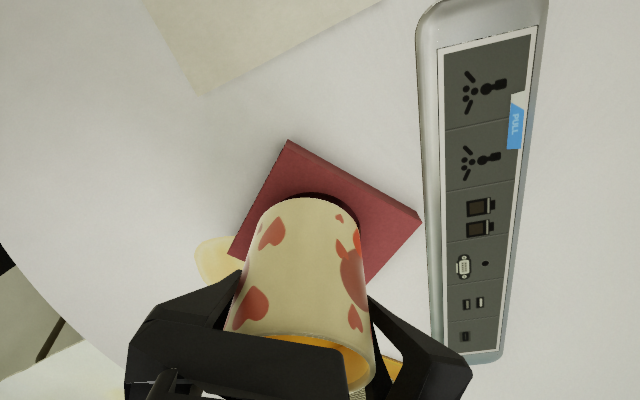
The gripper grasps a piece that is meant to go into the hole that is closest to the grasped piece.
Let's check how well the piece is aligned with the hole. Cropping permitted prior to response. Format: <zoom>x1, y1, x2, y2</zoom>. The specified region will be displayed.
<zoom>200, 120, 460, 380</zoom>
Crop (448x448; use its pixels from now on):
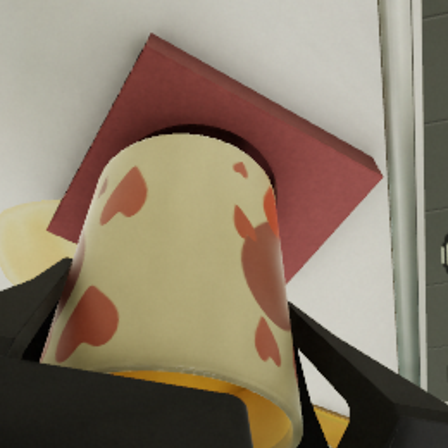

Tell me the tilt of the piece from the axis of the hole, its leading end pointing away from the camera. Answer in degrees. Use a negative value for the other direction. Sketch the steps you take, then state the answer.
If it were straight, the piece would be seen about 35° from end-on
It's seen about 46° from end-on
Its tail end leans 46 - 35 = 11° away from the camera, so its leading end points towards the camera
=> -11

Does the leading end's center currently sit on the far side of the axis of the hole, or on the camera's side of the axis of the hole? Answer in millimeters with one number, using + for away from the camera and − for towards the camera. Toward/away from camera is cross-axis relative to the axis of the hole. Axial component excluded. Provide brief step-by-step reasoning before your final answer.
Leading end at (185, 199), hole at (193, 198)
Gap along the axis ≈ 13.2 mm
Pushed straight in, it lands at (187, 183)
Its miss has a component of 14.1 px towards the camera
Scale that way ≈ 1.71 px/mm
Offset = 14.1 / 1.71 = 8.2 mm
=> -8.2
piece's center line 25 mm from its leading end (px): (181, 243)
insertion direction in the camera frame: [0.02, -0.47, 0.88]
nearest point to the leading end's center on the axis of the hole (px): (192, 215)
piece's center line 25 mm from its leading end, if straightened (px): (182, 235)
